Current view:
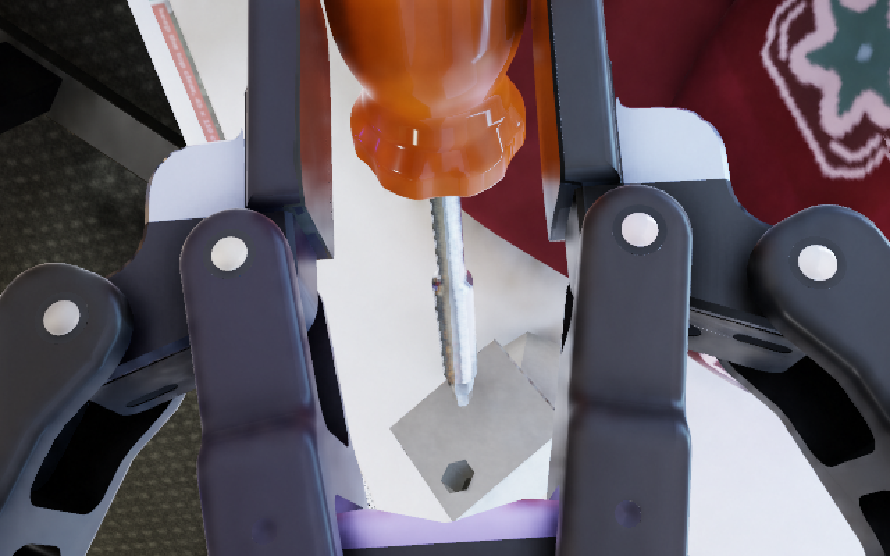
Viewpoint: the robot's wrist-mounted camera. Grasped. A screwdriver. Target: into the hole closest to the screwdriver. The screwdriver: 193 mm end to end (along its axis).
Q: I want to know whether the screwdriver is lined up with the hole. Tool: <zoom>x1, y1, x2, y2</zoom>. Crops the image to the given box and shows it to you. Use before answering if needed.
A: <zoom>370, 360, 550, 540</zoom>
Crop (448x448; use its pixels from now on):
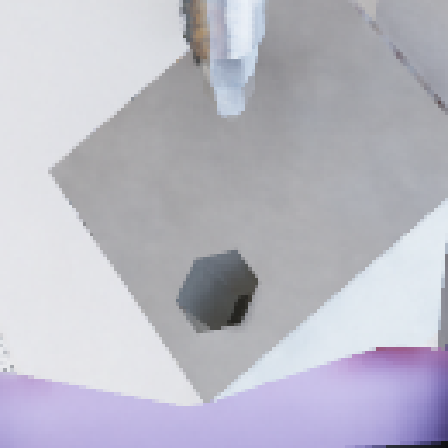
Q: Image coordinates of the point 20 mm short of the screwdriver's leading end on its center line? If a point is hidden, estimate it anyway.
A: (223, 29)
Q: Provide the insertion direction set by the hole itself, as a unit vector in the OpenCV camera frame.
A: [0.40, 0.49, 0.78]
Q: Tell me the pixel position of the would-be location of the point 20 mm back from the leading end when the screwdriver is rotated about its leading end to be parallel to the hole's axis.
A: (157, 41)
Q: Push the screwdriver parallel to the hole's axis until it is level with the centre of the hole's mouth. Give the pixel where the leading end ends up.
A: (287, 170)
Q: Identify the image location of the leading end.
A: (231, 114)
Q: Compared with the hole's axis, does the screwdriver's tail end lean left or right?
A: right
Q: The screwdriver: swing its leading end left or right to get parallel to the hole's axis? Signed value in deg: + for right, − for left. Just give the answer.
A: +20
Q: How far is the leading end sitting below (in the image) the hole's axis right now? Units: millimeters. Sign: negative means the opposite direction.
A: -13.2
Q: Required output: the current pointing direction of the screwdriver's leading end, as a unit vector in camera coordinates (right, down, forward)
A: [0.06, 0.55, 0.83]
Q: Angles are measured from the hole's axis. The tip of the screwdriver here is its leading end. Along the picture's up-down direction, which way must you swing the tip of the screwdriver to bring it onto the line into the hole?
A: Upward
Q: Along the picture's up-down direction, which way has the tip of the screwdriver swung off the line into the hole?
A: Downward
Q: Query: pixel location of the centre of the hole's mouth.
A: (217, 291)
